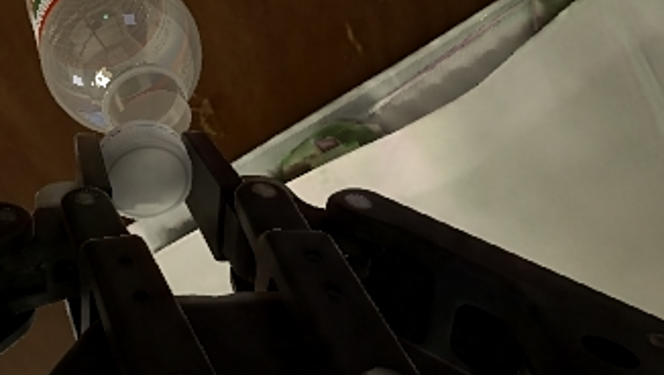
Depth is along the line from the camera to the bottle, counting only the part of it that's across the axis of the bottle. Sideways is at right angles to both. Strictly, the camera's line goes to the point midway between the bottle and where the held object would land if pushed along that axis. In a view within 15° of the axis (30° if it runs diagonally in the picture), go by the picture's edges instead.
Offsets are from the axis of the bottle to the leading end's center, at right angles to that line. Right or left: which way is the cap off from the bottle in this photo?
It's off to the left.
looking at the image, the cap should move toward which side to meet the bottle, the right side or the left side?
the right side
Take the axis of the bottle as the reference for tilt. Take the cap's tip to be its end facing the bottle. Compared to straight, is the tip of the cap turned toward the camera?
No
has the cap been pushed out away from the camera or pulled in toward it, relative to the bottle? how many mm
pushed out away from the camera, 3 mm
